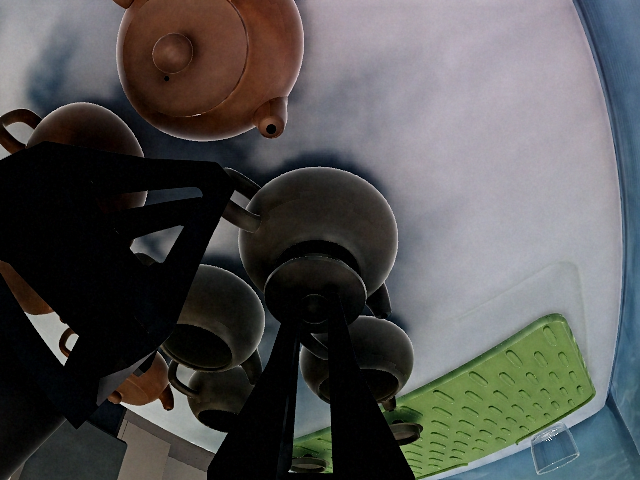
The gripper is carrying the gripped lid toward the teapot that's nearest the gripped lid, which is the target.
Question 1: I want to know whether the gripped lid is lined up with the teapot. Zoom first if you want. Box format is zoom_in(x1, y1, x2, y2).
zoom_in(230, 190, 400, 360)
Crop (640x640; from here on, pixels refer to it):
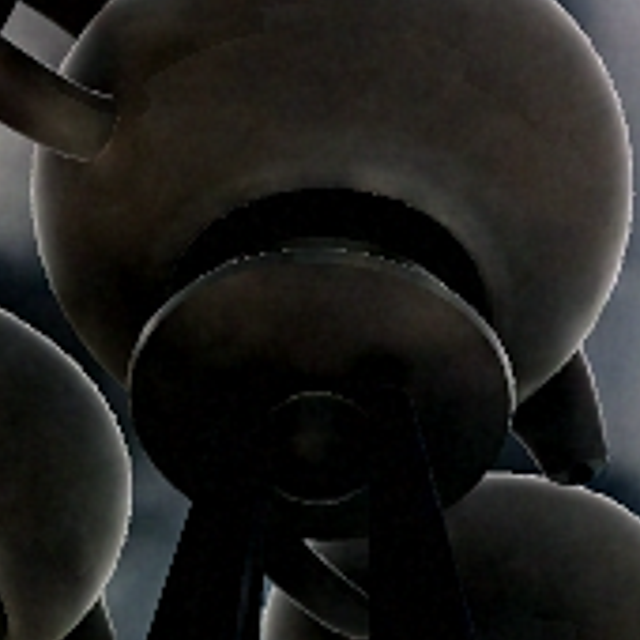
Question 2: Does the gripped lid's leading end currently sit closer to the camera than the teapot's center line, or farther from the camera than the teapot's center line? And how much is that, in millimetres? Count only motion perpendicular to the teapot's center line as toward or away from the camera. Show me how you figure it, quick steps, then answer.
Leading end at [322, 356], teapot at [324, 322]
Gap along the axis ≈ 3.0 mm
Pushed straight in, it lands at [323, 339]
Its miss has a component of 16.8 px farther from the camera
Scale that way ≈ 6.2 px/mm
Offset = 16.8 / 6.2 = 2.7 mm
=> Farther, 2.7 mm
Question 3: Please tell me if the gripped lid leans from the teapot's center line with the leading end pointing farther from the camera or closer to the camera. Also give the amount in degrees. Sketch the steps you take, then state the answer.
If it were straight, the gripped lid would be seen about 42° from end-on
It's seen about 41° from end-on
Its back end leans 42 - 41 = 1° closer to the camera, so its leading end points farther from the camera
=> Farther, 1°
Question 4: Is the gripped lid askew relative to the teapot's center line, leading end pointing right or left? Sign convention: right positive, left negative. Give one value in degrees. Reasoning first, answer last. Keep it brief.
Leading end at [322, 356]
20 mm back along its center line: [316, 475]
If it were straight, that would be at [317, 478]
The difference has a component of 1.7 px left
At about 9.22 px/mm, that's 1.7 / 9.22 = 0.2 mm
Its back end leans asin(0.2 / 20) = 1° that way, so its leading end points right
=> +1
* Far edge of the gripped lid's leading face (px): [318, 460]
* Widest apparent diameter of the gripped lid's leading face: 299 px
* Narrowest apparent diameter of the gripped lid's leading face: 226 px
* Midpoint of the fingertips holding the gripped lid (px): [318, 408]
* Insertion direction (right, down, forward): [0.02, -0.56, 0.83]
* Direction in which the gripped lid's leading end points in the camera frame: [0.03, -0.55, 0.84]
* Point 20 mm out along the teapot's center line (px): [319, 441]
